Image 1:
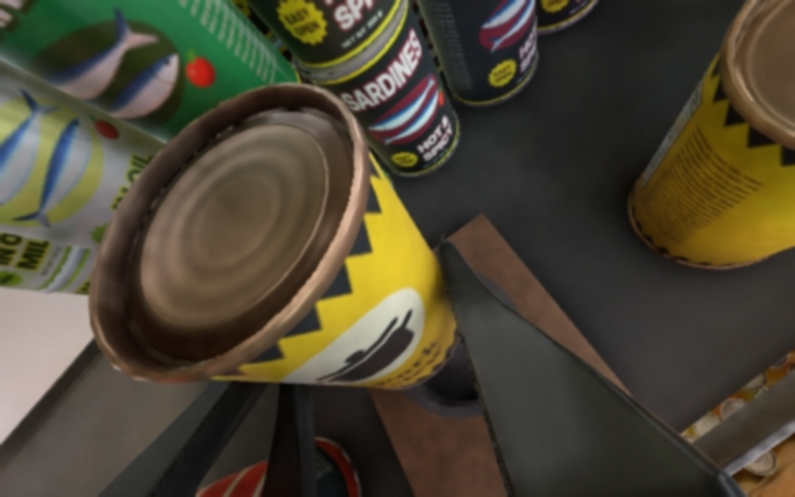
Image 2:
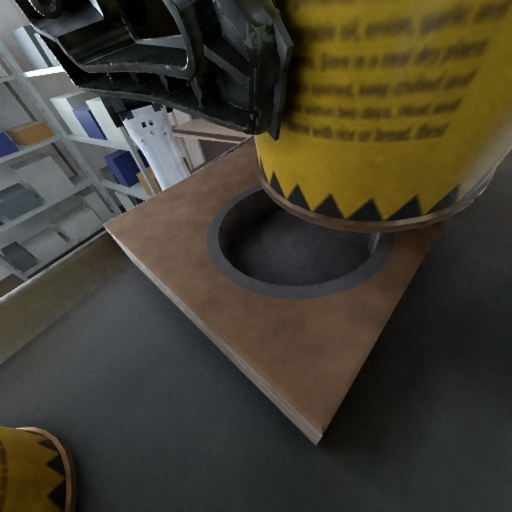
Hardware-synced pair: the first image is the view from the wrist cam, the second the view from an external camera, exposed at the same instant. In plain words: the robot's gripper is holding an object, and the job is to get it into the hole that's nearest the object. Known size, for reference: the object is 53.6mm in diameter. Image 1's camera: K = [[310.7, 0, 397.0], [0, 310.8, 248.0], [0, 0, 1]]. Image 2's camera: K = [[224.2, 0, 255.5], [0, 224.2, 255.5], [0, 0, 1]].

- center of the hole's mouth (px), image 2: (293, 222)
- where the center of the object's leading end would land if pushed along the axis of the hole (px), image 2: (346, 223)
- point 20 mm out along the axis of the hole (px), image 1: (434, 338)
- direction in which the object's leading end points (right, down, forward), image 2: [0.17, 0.54, 0.82]
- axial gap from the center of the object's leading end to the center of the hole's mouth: 23.2 mm
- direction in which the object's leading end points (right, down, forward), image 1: [0.33, 0.40, 0.85]

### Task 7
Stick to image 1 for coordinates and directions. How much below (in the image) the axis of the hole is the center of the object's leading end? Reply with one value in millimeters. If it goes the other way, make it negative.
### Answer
-7.3

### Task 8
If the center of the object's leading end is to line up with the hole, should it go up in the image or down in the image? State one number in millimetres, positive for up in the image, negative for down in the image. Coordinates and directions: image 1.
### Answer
-7.3
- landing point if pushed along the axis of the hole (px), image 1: (415, 319)
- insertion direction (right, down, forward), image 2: [0.15, 0.68, 0.72]

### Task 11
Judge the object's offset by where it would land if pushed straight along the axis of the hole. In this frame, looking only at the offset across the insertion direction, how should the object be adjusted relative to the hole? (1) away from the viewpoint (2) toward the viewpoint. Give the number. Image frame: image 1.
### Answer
2

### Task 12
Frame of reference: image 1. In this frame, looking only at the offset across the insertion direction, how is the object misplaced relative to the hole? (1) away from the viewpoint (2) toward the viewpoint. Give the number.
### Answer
1
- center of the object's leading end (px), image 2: (358, 154)

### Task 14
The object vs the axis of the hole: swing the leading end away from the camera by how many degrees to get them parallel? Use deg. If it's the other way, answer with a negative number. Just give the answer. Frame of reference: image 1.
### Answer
-4

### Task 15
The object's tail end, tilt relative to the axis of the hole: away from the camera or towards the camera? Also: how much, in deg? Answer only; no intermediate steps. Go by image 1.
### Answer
towards, 4°
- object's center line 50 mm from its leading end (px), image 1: (331, 276)
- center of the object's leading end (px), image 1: (395, 316)

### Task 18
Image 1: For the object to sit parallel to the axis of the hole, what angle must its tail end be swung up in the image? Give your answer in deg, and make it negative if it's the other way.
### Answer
-9
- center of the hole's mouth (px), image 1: (448, 338)
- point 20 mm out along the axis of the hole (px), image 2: (291, 168)

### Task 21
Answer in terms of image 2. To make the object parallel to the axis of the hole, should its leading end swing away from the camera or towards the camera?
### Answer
towards

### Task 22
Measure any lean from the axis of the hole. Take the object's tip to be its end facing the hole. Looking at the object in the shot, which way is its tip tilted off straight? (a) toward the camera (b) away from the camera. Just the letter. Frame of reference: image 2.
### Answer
b
